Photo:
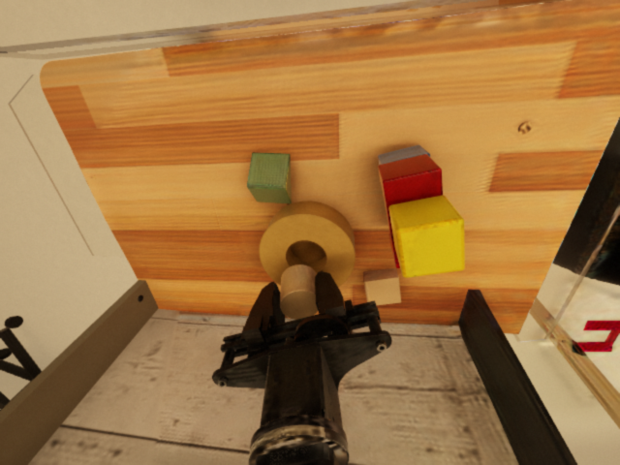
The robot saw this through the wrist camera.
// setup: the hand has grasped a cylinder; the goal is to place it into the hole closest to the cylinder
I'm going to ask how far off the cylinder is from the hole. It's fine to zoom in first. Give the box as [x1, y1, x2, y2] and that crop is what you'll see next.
[240, 220, 360, 340]
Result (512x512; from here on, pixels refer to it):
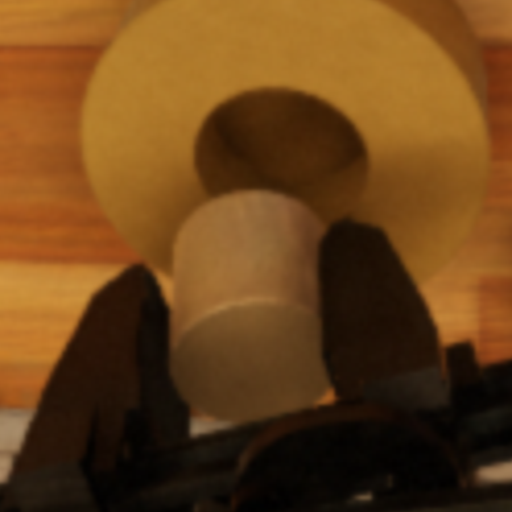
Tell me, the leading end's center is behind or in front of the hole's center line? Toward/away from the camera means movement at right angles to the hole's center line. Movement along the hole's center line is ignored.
Behind
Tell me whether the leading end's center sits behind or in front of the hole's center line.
Behind
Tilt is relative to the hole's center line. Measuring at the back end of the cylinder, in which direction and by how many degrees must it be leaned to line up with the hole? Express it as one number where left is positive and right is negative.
+10°
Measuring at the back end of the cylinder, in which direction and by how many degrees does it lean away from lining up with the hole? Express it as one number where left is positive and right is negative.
-10°
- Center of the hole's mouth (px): [280, 163]
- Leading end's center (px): [252, 249]
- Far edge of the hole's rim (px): [264, 231]
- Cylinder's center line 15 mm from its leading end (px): [254, 306]
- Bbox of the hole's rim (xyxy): [193, 88, 369, 233]
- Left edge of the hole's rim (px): [194, 142]
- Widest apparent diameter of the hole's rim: 177 px
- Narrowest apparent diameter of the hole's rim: 144 px
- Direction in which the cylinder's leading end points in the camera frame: [-0.06, -0.52, 0.85]
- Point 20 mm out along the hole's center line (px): [265, 229]
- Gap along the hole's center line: 8.4 mm
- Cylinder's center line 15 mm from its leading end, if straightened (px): [238, 304]
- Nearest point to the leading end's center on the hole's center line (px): [274, 190]
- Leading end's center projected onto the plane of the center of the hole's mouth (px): [259, 222]
